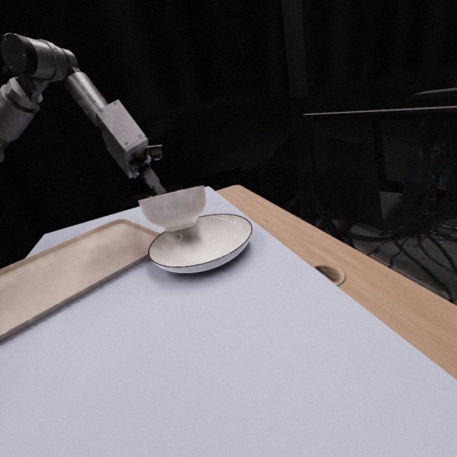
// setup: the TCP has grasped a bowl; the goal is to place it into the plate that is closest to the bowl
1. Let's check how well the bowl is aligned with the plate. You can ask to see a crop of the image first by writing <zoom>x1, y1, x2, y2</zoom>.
<zoom>110, 120, 330, 340</zoom>
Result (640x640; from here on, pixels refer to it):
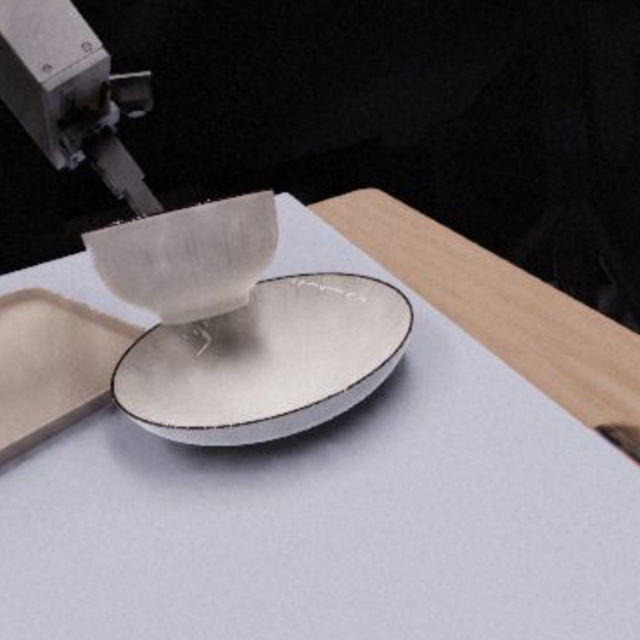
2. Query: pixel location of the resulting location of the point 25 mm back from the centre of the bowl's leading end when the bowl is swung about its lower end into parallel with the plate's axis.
[194, 276]
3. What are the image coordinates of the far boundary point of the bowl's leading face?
[205, 308]
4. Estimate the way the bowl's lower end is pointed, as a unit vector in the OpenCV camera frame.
[0.23, 0.96, 0.16]
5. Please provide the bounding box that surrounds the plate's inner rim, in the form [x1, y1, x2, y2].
[113, 273, 409, 425]
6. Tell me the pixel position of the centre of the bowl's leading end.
[206, 313]
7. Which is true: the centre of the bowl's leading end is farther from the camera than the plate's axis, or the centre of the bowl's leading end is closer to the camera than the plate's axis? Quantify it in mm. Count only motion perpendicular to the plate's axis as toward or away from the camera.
Can't tell exactly from this view: probably between 32.0 mm farther and 43.0 mm farther. I'd look again from closer, or from another side.
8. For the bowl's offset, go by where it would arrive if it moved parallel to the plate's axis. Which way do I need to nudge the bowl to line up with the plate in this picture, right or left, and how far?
Right, 27.6 mm
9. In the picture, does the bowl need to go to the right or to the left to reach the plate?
It needs to go to the right.
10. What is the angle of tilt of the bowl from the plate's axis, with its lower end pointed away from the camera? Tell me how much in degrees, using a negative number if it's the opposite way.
-16.0
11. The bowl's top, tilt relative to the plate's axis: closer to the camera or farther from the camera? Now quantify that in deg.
16.0° farther
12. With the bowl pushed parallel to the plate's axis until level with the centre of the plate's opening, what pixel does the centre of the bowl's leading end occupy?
[210, 327]
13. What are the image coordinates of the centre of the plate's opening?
[261, 337]
